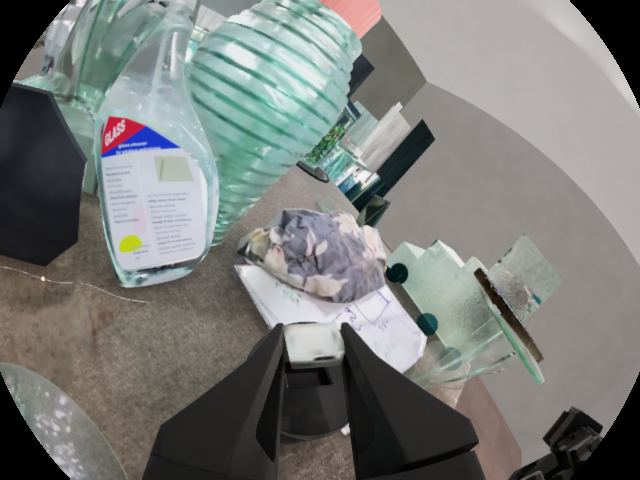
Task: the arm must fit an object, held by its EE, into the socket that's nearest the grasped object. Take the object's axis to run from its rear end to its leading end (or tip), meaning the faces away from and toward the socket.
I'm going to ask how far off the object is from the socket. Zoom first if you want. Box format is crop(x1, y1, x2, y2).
crop(260, 310, 360, 410)
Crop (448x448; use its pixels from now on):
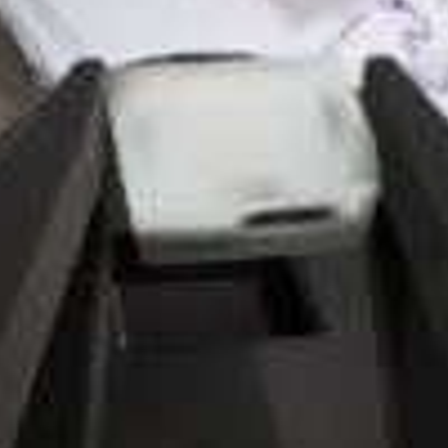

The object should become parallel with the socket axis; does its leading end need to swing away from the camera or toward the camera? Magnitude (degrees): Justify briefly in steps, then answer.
If it were straight, the object would be seen about 25° from end-on
It's seen about 24° from end-on
Its rear end leans 25 - 24 = 1° toward the camera, so its leading end points away from the camera
So: 1° toward
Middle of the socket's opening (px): [210, 283]
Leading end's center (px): [240, 195]
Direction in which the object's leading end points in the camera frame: [-0.03, 0.78, 0.63]
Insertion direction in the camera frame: [-0.02, 0.79, 0.61]
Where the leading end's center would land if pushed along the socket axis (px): [240, 283]
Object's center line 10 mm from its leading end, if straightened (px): [240, 155]
